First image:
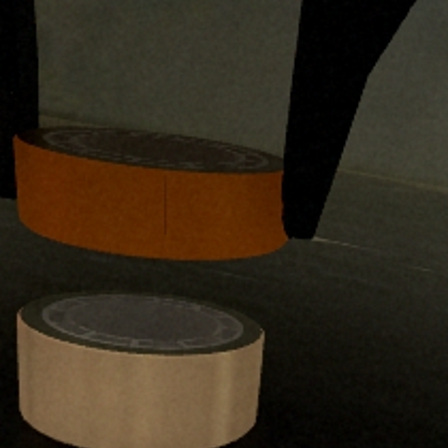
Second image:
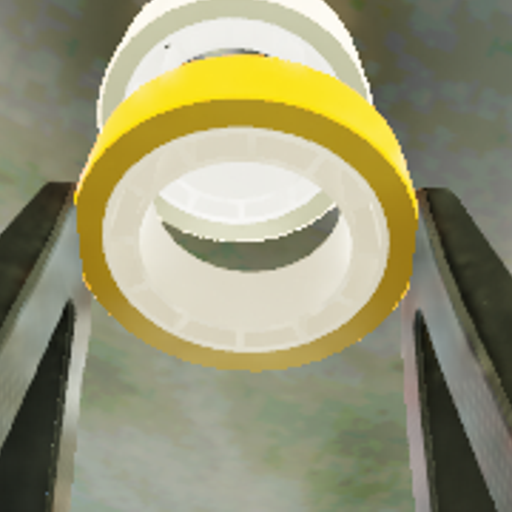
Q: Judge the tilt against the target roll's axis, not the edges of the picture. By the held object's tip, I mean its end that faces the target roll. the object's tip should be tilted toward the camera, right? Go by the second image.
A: no

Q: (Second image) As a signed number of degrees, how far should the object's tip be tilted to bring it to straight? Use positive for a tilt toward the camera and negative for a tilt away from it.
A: -3.9°

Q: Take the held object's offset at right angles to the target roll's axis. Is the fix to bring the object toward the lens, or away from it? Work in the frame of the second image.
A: Toward the lens, 3 mm.

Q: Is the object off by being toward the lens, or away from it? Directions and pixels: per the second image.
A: Away from the lens, 3 mm.

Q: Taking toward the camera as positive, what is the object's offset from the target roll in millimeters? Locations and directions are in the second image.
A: -3 mm

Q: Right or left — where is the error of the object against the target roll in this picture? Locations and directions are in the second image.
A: Right
